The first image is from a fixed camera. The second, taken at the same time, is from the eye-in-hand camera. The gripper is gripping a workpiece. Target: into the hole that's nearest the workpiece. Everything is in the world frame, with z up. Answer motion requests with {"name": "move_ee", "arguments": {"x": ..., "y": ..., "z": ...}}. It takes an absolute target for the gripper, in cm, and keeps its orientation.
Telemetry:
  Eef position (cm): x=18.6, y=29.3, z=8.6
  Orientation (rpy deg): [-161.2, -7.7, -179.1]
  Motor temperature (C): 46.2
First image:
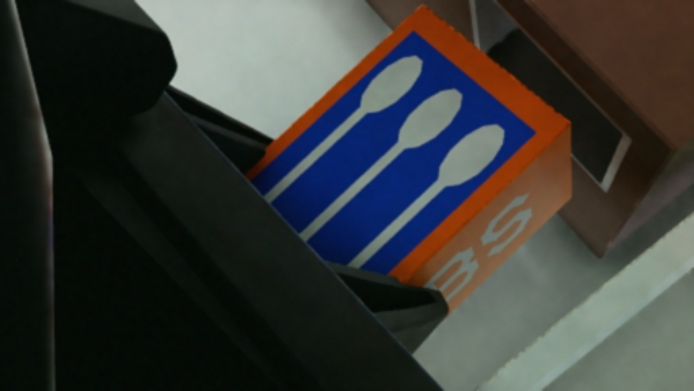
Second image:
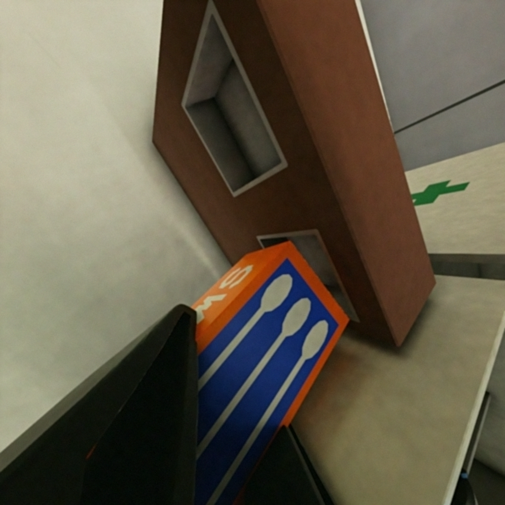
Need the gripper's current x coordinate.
18.6 cm
